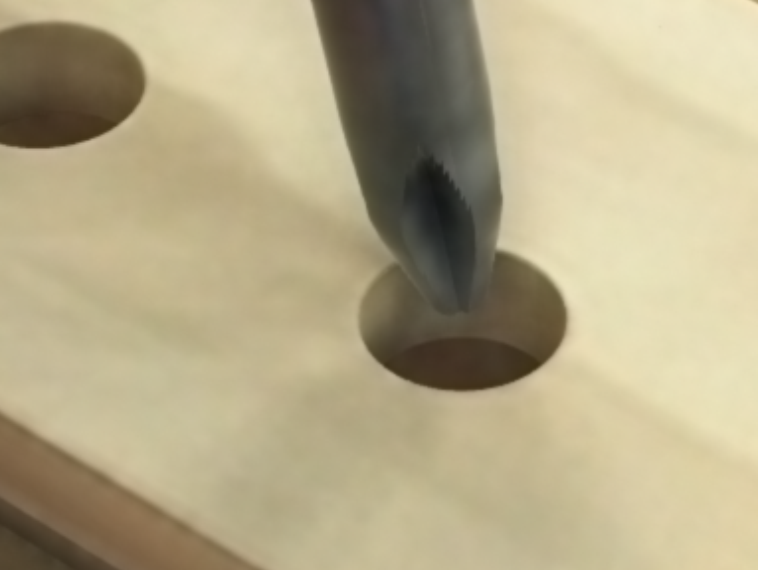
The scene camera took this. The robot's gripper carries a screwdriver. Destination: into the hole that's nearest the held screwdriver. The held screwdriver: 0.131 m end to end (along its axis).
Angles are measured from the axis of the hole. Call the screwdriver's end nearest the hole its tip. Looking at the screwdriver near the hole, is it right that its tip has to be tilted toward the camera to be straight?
Yes
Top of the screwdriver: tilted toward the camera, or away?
Toward
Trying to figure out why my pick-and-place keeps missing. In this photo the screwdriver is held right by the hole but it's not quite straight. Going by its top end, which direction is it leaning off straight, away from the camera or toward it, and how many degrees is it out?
Toward the camera, 5°
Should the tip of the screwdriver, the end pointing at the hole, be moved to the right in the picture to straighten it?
No
